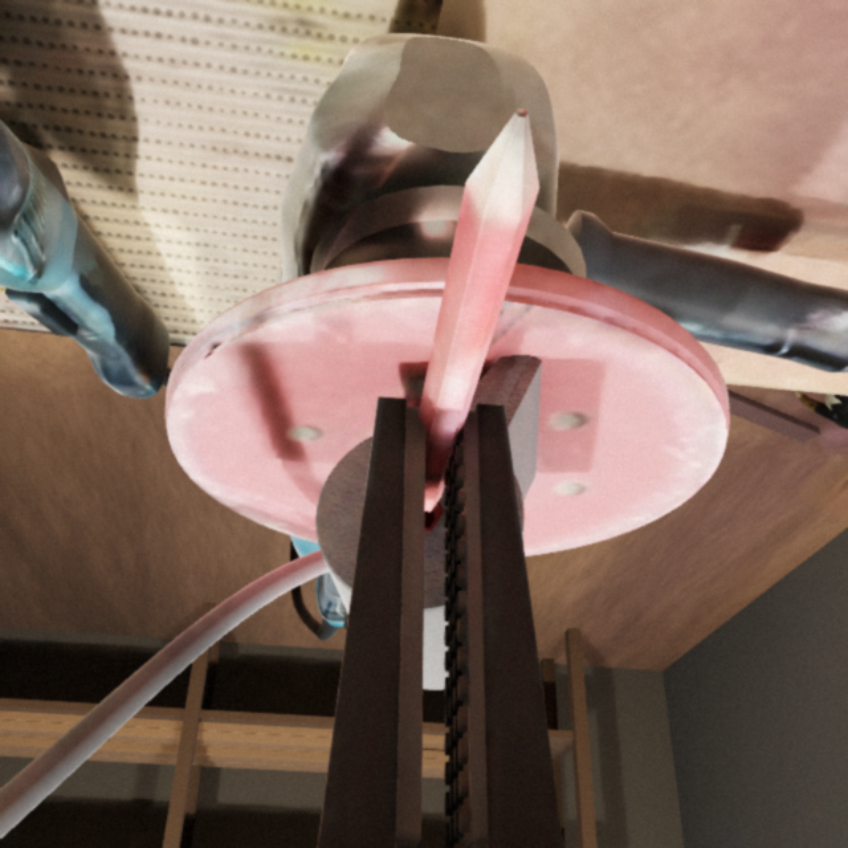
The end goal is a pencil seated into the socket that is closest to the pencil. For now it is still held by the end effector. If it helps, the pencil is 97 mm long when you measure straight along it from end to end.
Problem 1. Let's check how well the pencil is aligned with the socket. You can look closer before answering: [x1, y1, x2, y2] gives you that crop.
[330, 360, 500, 530]
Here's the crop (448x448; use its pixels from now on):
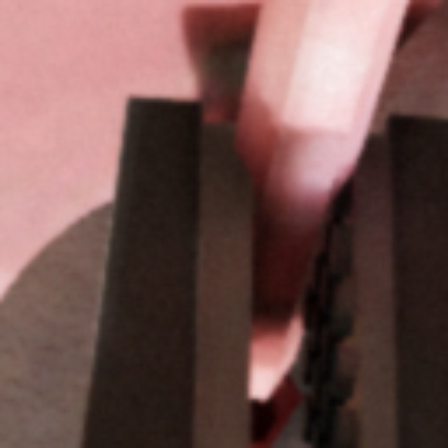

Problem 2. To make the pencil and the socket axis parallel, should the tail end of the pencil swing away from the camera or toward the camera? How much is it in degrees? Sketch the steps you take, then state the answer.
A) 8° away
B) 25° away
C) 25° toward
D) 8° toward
Leading end at (242, 355)
30 mm back along its center line: (289, 177)
If it were straight, that would be at (202, 129)
The difference has a component of 57.2 px toward the camera
At about 13.69 px/mm, that's 57.2 / 13.69 = 4.2 mm
Its tail end leans asin(4.2 / 30) = 8° that way, so its leading end points away from the camera
=> A

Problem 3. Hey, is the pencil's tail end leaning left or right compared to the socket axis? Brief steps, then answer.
Leading end at (242, 355)
30 mm back along its center line: (289, 177)
If it were straight, that would be at (202, 129)
The difference has a component of 75.9 px right
At about 16.31 px/mm, that's 75.9 / 16.31 = 4.7 mm
Its tail end leans asin(4.7 / 30) = 9° that way, so its leading end points left
=> right

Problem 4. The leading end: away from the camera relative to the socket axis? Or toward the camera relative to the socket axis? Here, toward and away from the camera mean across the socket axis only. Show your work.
Leading end at (242, 355), socket at (234, 397)
Gap along the axis ≈ 2.7 mm
Pushed straight in, it lands at (245, 372)
Its miss has a component of 22.4 px away from the camera
Scale that way ≈ 12.17 px/mm
Offset = 22.4 / 12.17 = 1.8 mm
=> away

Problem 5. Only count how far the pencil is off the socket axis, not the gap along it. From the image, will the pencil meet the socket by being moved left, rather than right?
Yes

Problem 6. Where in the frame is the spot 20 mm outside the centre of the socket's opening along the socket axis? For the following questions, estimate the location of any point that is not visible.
(209, 260)

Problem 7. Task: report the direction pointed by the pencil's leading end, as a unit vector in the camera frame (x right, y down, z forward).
[-0.10, 0.43, 0.90]

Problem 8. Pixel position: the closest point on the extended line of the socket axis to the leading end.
(231, 380)
